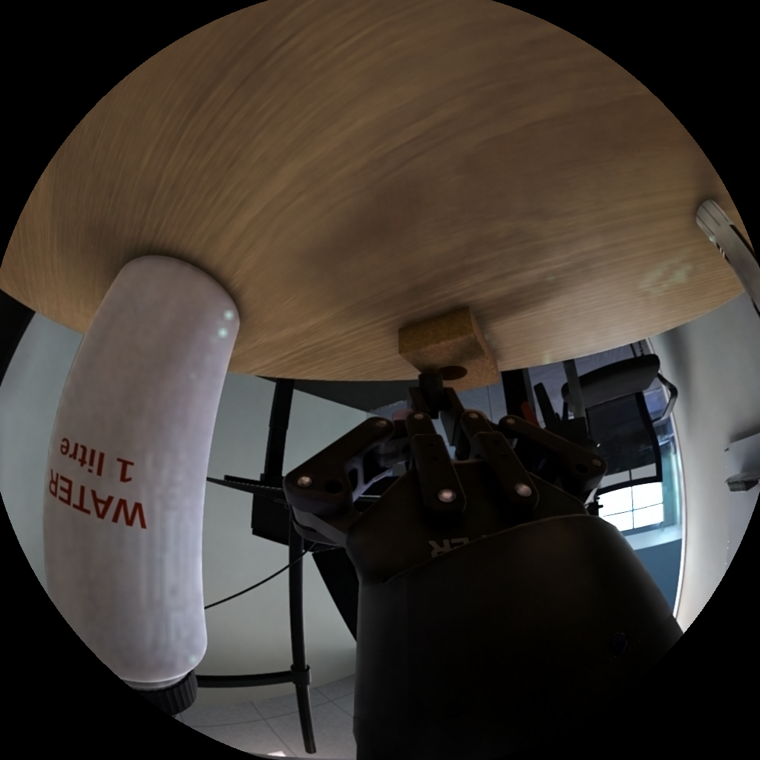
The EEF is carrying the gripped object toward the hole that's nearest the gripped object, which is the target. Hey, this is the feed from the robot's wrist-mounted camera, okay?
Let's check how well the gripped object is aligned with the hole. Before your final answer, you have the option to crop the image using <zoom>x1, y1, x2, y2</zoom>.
<zoom>350, 330, 470, 450</zoom>
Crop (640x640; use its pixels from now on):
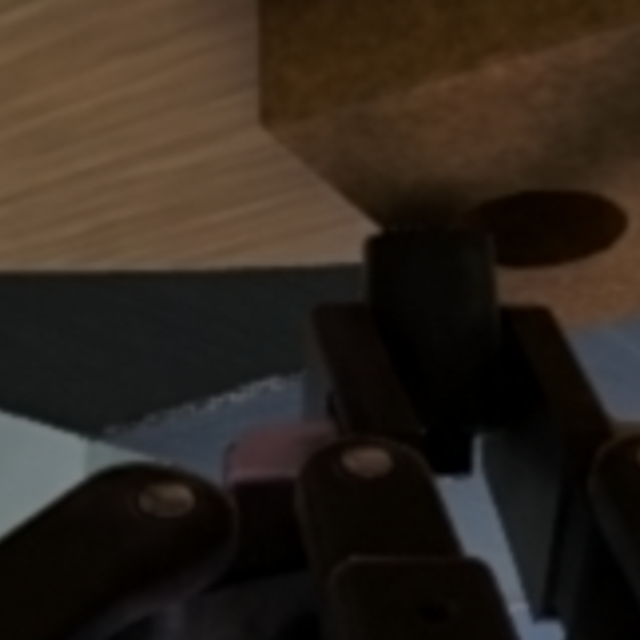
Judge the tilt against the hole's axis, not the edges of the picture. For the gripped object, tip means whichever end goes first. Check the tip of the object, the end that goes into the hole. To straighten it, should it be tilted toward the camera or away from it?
Away from it
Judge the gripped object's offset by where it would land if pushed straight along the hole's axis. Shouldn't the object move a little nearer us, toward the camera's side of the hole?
No
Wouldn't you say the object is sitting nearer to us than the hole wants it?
Yes
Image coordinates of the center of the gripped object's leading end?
[427, 238]
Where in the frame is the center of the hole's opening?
[538, 231]
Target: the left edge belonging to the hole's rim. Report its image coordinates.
[446, 239]
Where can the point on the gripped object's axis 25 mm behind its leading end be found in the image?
[431, 448]
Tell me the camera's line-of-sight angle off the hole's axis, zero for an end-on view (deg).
65°
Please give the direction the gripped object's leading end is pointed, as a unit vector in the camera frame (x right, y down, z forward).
[0.01, -0.99, 0.17]
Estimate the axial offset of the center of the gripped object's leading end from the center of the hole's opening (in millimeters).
3 mm
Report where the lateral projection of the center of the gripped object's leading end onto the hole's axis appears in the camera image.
[540, 254]
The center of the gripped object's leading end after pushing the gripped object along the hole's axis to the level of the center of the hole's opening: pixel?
[426, 215]
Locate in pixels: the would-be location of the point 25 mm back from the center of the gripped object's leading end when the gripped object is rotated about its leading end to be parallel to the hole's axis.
[439, 438]
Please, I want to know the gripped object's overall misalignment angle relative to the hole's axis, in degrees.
15°
